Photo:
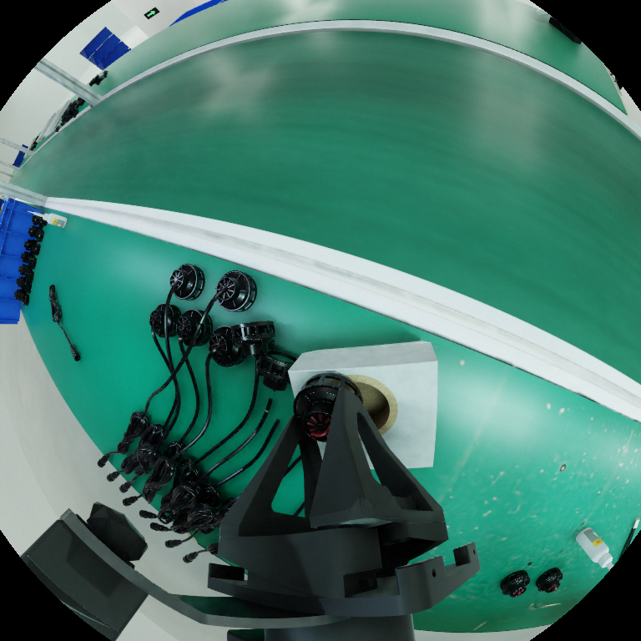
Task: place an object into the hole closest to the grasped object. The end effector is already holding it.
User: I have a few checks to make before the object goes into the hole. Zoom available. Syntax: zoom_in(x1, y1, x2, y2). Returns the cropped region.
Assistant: zoom_in(190, 280, 410, 500)
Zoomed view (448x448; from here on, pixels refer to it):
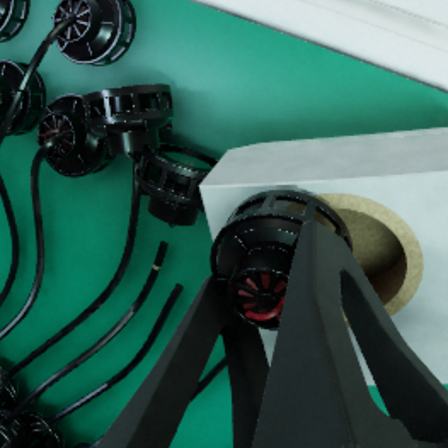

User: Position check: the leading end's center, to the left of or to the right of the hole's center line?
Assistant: Left

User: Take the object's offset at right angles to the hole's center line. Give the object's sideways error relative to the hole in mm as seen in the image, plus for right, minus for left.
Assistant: -16.6 mm

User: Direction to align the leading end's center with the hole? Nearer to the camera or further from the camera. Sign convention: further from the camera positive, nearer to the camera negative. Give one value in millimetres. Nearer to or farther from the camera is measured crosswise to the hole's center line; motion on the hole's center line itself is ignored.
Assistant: 3.5

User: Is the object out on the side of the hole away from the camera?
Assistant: No
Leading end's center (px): x=287, y=245
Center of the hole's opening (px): x=339, y=265
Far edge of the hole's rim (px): x=322, y=312
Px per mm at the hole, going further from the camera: 2.7
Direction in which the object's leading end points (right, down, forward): [0.24, -0.30, 0.92]
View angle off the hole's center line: 36°
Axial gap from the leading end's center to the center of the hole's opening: 2.6 mm
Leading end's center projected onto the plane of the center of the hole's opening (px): x=289, y=240
